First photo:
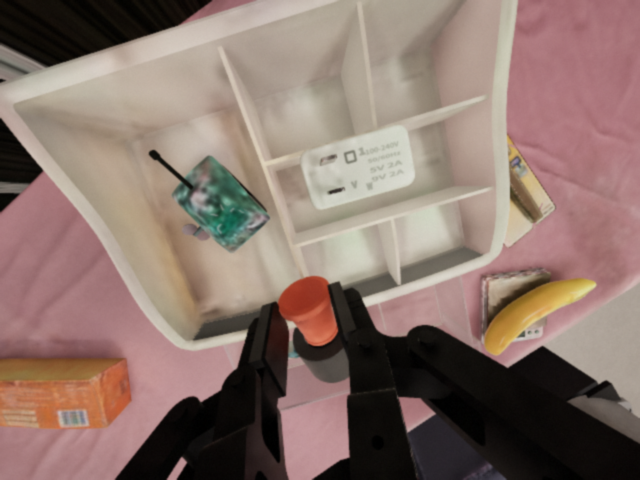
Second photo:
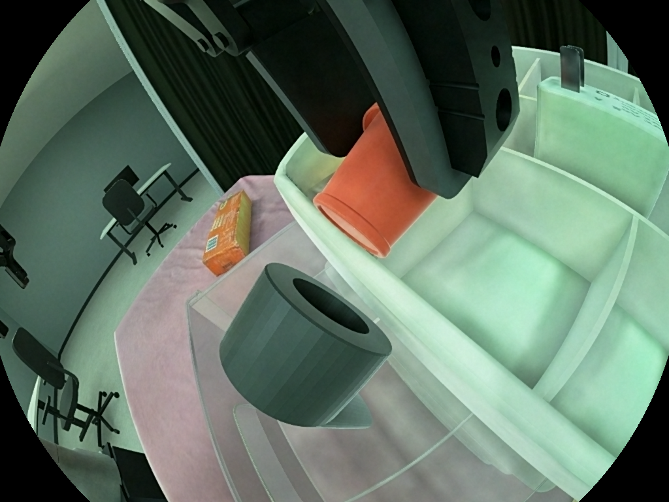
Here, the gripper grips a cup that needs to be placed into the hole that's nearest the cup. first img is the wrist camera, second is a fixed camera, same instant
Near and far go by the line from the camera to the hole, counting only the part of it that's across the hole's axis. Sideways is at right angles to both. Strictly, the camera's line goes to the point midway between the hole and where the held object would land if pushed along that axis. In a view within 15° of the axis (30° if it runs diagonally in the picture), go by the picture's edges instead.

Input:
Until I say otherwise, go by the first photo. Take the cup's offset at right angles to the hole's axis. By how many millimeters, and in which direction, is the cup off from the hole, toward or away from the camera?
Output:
16.9 mm toward the camera

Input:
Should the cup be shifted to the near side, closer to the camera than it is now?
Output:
No

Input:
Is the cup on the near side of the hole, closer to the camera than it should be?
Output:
Yes

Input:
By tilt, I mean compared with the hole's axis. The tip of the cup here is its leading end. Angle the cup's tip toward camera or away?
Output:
away

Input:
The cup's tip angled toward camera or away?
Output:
toward
